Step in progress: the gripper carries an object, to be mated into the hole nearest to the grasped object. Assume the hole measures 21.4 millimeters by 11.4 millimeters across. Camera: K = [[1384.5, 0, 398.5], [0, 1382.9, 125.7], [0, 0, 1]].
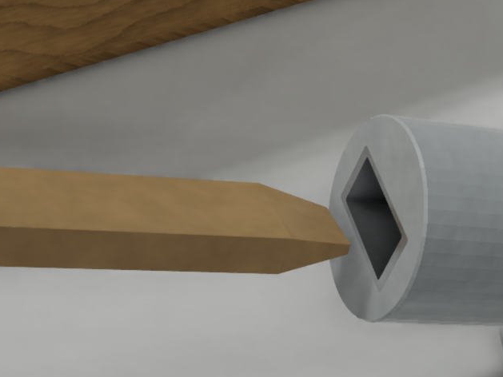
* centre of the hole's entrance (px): [372, 217]
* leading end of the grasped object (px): [337, 230]
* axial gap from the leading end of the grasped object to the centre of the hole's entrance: 5.6 mm
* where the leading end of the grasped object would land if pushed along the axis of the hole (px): [364, 232]
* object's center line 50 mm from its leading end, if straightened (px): [69, 211]
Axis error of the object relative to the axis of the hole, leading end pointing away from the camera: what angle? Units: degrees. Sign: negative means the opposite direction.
1
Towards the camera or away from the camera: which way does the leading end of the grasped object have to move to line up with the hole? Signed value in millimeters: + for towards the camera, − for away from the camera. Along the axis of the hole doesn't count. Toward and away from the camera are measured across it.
2.6
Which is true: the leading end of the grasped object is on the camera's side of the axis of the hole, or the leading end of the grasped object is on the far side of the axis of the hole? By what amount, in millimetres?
far side, 2.6 mm
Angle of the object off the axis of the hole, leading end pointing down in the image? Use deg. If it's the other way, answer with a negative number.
-1
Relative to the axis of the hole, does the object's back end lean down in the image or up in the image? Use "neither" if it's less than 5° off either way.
neither
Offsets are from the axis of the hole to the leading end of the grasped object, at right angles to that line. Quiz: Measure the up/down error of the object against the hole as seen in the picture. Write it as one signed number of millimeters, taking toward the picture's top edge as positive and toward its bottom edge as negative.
-2.9 mm
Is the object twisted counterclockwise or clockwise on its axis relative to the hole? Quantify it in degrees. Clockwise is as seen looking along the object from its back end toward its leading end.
counterclockwise, 11°
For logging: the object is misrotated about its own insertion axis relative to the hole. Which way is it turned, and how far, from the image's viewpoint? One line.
counterclockwise 11 degrees
